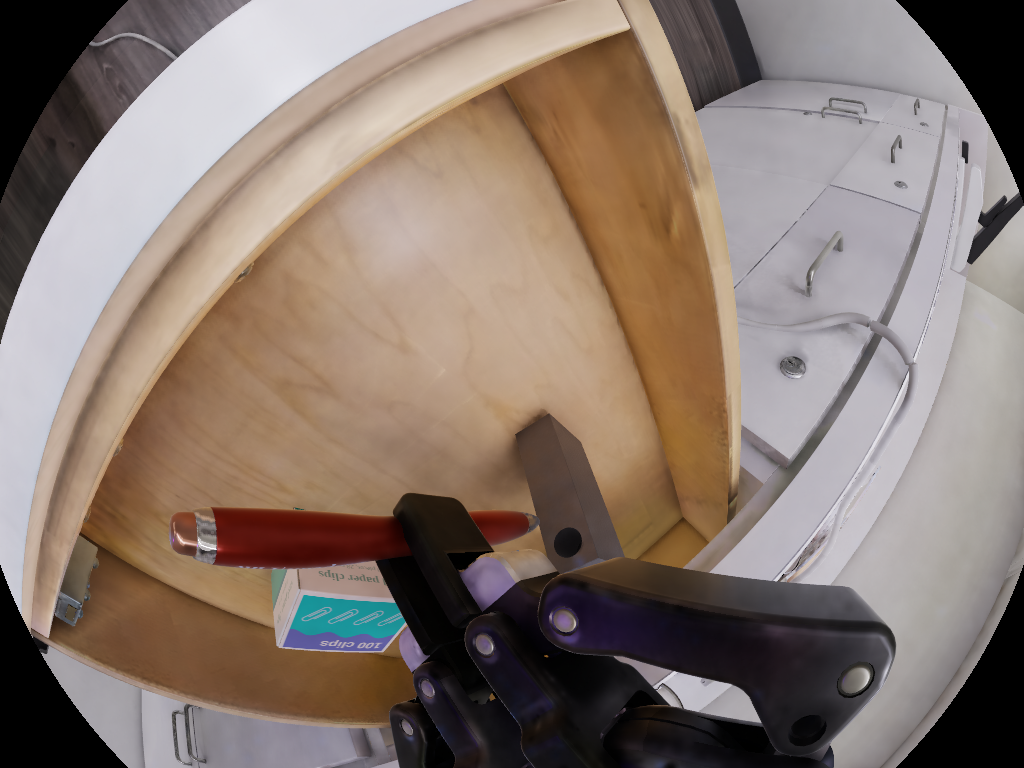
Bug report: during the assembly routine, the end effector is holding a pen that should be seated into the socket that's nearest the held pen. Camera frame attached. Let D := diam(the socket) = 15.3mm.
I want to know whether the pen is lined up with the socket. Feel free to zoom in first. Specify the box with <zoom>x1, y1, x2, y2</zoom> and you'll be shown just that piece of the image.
<zoom>490, 440, 640, 590</zoom>
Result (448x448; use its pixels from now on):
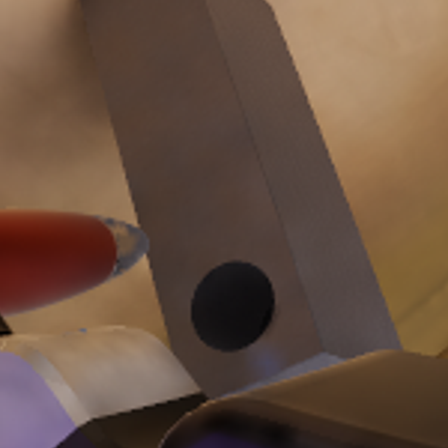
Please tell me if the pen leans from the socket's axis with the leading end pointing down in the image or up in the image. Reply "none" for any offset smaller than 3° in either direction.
Up
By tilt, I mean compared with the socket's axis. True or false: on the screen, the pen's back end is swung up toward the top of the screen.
False
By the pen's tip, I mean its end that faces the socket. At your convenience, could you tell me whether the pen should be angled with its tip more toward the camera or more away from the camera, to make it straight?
Toward
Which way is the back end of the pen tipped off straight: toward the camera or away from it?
The back end is tipped toward the camera.
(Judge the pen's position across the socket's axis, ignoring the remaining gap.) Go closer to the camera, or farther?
Closer.
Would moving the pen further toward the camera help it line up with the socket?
Yes
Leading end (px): [138, 243]
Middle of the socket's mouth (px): [232, 306]
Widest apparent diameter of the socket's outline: 93 px
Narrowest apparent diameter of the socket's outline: 80 px
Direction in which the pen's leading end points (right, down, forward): [0.51, 0.25, 0.82]
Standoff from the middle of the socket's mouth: 27.8 mm
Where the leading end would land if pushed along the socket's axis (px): [228, 282]
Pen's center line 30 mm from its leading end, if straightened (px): [10, 183]
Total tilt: 19°
